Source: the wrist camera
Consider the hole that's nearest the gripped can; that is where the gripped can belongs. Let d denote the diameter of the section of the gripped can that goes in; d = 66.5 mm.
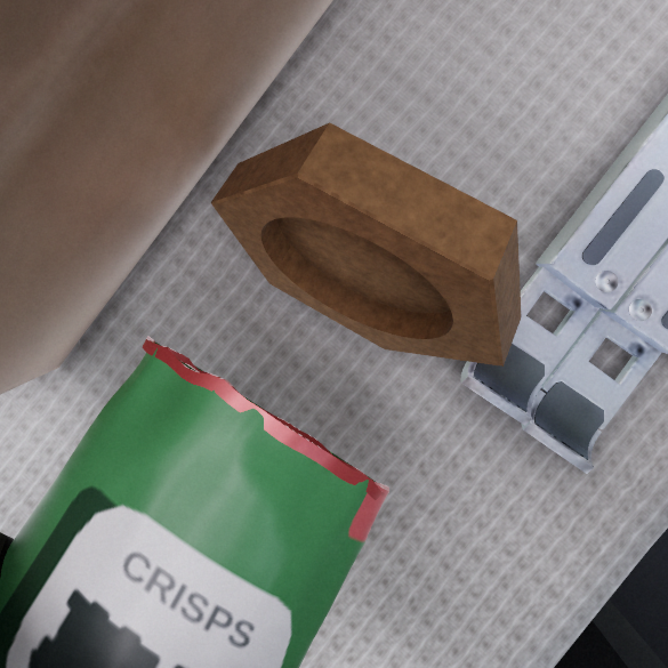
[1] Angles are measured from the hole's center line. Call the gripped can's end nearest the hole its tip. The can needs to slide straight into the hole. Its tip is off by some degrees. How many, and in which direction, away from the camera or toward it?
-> 6 degrees, toward the camera.
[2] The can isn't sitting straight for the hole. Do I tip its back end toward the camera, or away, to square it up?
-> Toward
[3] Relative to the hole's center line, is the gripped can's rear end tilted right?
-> No
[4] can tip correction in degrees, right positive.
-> -2
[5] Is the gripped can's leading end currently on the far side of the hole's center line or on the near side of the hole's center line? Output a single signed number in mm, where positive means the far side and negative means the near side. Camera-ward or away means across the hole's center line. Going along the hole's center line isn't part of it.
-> -32
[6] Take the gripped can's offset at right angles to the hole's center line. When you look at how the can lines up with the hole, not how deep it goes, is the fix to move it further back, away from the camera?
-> Yes
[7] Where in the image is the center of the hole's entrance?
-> (350,282)
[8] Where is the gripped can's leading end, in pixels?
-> (267,405)
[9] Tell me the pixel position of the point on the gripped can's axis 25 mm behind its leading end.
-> (210,503)
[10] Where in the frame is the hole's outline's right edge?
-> (446,334)
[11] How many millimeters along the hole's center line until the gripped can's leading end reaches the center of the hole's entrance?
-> 51 mm
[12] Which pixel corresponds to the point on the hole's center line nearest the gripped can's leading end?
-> (275,424)
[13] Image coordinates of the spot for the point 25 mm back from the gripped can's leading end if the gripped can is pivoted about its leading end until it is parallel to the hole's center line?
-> (212,506)
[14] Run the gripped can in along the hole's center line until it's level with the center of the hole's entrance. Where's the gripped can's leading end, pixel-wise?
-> (357,238)
